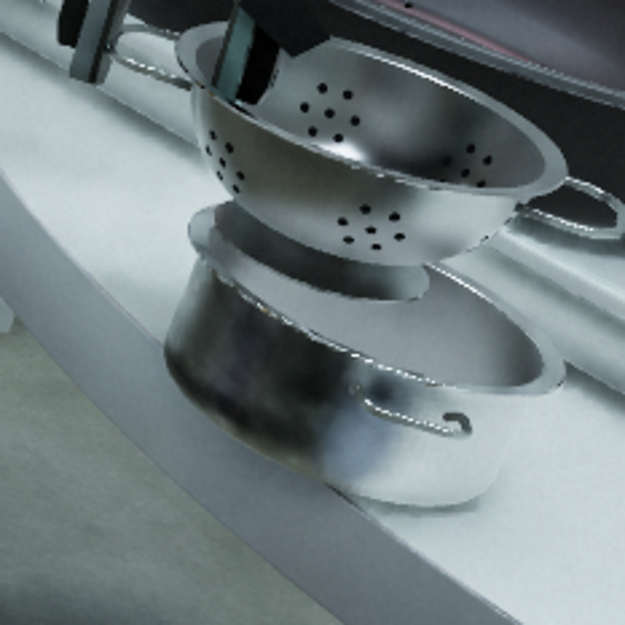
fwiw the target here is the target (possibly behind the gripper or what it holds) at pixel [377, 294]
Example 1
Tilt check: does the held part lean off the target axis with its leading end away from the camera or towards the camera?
away
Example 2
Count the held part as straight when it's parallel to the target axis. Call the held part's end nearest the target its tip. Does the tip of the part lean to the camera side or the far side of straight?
It leans to the far side, by 2°.
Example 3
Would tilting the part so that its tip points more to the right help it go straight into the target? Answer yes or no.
no
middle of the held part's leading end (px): (320, 251)
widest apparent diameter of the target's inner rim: 365 px
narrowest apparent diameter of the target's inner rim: 108 px
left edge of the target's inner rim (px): (208, 224)
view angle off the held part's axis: 71 degrees
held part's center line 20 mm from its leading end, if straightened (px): (349, 179)
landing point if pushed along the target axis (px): (312, 268)
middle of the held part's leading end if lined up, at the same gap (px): (384, 277)
